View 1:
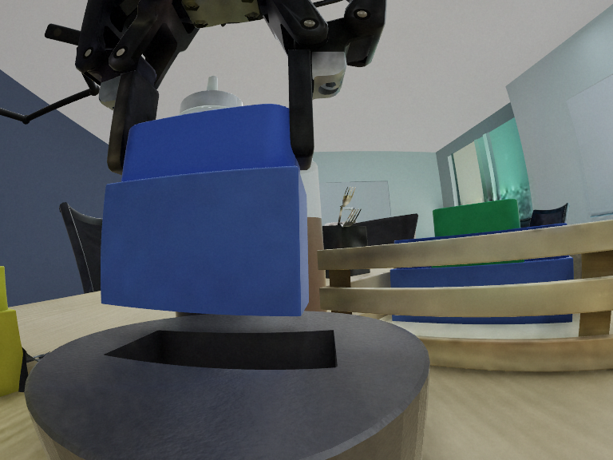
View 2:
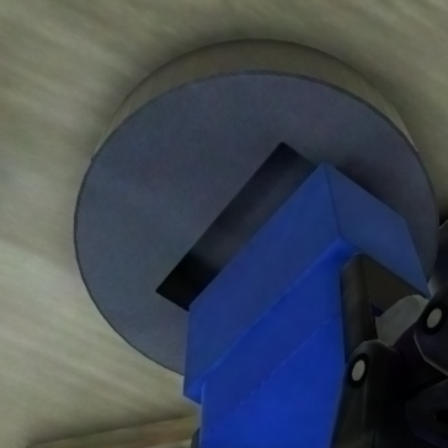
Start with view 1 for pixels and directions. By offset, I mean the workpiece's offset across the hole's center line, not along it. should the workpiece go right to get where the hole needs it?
yes

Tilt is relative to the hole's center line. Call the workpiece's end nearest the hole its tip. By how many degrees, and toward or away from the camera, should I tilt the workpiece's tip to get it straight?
2 degrees, away from the camera.

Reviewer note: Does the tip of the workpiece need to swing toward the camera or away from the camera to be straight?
The tip needs to swing 2° away from the camera.

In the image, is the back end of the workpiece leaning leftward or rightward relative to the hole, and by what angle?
Rightward, 4°

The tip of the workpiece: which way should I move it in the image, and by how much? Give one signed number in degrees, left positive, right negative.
-4°

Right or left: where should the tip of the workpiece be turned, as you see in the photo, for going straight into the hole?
right

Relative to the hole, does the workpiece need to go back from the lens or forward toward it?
Forward toward the lens, 9.8 mm.
